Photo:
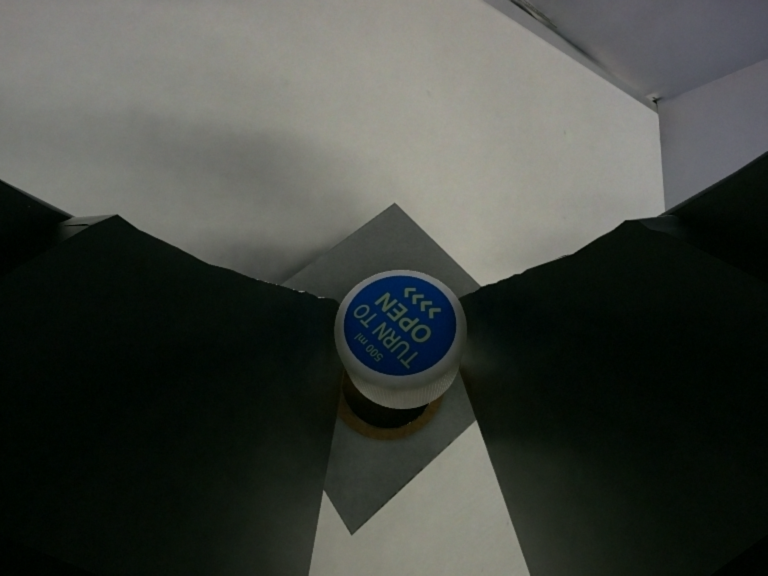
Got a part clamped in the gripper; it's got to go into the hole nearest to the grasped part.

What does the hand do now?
Tilt the part's back end 13° down in the image, pivoting on its leading end. Shift the part 6.1 mm left and 3.7 mm down in the image. Then push it straight in.

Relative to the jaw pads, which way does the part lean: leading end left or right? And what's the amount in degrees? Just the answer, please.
1° right
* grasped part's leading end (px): x=401, y=349
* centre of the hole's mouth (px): x=385, y=374
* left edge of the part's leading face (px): x=344, y=350
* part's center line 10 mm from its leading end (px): x=400, y=332
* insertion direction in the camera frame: [0.08, 0.37, 0.93]
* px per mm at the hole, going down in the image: 3.1
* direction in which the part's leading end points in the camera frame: [0.08, 0.56, 0.82]

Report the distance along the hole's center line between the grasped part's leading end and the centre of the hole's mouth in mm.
Can't tell exactly from nearly end-on: probably 18 to 30 mm. A side view would help.
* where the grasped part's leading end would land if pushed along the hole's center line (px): x=403, y=362
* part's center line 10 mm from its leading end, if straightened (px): x=400, y=341
